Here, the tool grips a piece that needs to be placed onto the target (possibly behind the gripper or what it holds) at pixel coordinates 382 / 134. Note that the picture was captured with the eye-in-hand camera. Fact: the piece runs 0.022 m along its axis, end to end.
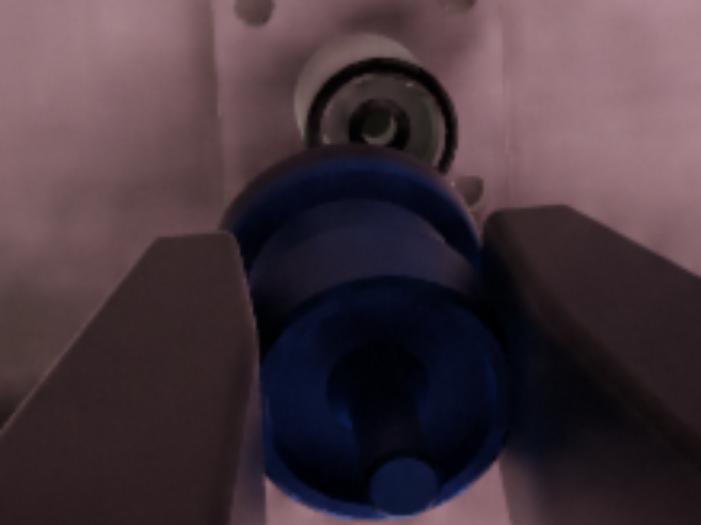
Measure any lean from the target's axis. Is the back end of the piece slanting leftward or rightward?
It slants rightward.
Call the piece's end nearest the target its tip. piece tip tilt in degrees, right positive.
-3.3
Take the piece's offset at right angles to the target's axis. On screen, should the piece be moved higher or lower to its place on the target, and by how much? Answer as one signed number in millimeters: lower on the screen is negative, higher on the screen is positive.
+6 mm
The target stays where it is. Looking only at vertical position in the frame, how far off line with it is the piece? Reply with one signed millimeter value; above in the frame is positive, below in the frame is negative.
-6 mm
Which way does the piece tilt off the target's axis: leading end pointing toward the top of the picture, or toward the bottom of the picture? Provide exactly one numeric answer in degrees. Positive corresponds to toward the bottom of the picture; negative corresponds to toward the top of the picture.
-14.9
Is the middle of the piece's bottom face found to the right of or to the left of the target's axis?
left
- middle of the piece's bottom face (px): (343,264)
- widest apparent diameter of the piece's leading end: 273 px
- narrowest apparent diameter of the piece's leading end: 242 px
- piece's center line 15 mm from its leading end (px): (381,405)
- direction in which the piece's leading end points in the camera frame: [-0.07, -0.43, 0.90]
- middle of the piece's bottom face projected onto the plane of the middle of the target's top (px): (337,245)
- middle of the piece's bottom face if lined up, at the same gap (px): (390,148)
